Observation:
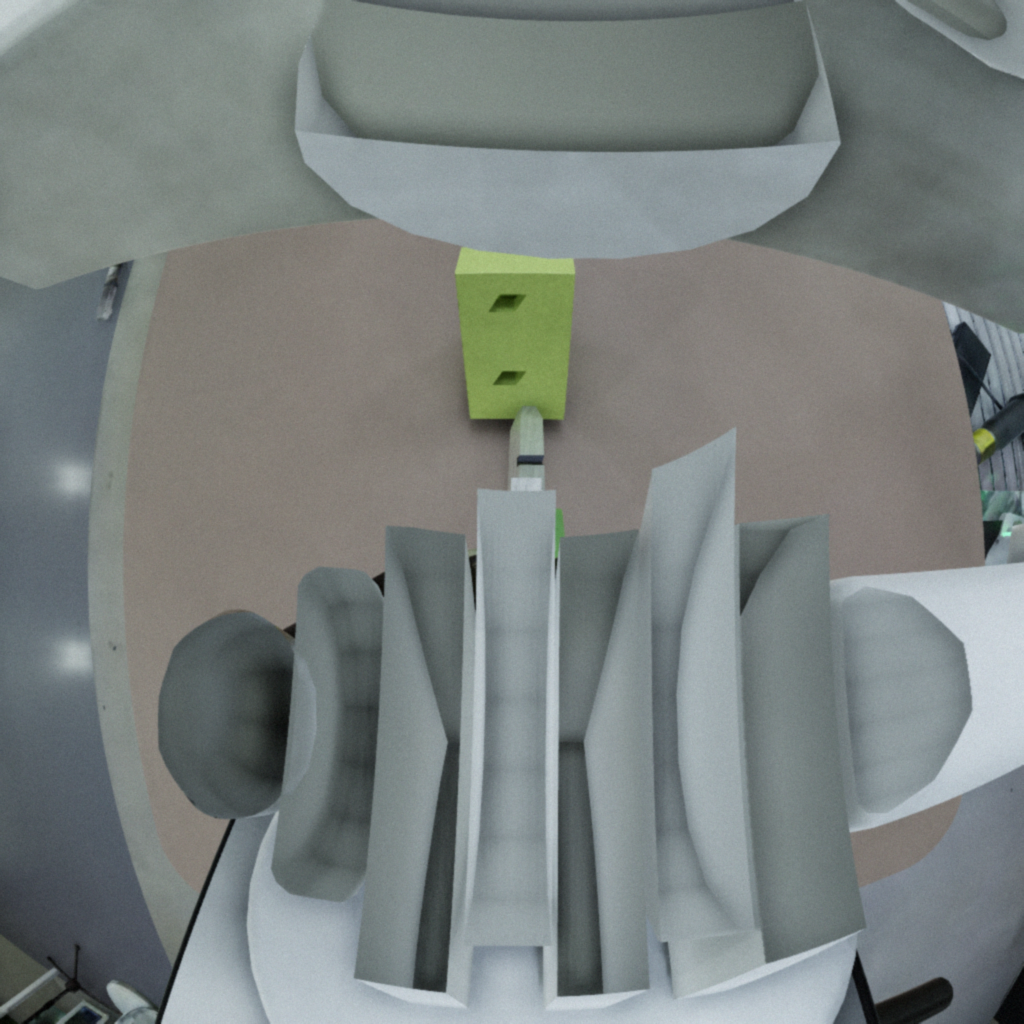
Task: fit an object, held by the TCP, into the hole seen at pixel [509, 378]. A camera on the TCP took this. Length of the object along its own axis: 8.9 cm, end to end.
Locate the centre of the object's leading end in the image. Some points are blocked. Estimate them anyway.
(526, 409)
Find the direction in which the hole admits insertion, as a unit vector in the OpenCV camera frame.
[0.03, -0.82, 0.57]
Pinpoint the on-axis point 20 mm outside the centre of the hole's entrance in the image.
(507, 408)
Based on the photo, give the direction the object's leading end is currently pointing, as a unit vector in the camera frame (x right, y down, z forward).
[0.03, -0.75, 0.66]
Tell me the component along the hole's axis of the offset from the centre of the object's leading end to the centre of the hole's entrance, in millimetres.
0.9 mm
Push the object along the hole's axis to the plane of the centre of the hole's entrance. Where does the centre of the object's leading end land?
(526, 407)
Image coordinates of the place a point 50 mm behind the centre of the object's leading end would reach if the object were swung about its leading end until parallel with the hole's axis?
(525, 491)
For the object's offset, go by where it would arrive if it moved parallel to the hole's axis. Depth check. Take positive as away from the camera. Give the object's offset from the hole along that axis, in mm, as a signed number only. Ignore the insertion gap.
+18.6
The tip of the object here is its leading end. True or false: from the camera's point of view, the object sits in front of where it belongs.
False
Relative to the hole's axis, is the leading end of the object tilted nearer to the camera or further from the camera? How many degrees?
Further, 7 degrees
